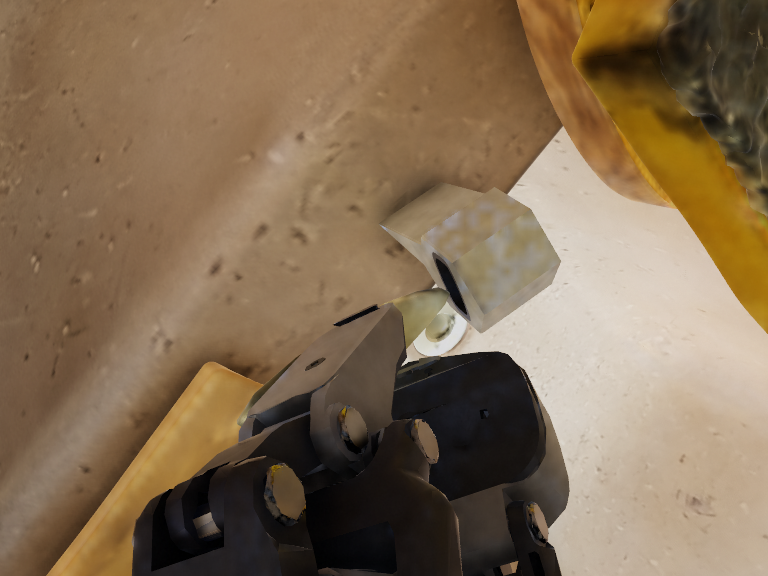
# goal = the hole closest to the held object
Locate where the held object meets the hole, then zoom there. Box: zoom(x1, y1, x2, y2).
zoom(400, 240, 500, 340)
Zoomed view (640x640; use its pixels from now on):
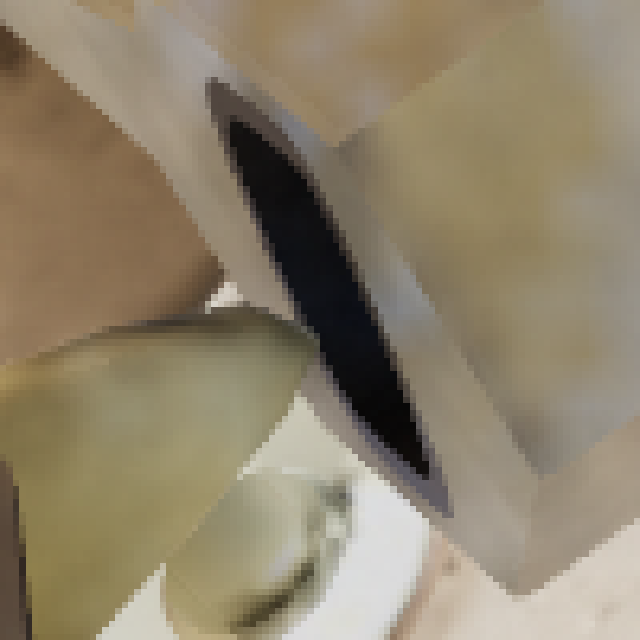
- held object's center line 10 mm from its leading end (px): (95, 467)
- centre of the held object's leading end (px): (308, 323)
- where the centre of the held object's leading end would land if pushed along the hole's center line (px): (345, 297)
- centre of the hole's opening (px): (327, 296)
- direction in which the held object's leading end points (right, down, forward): [0.82, -0.55, 0.15]
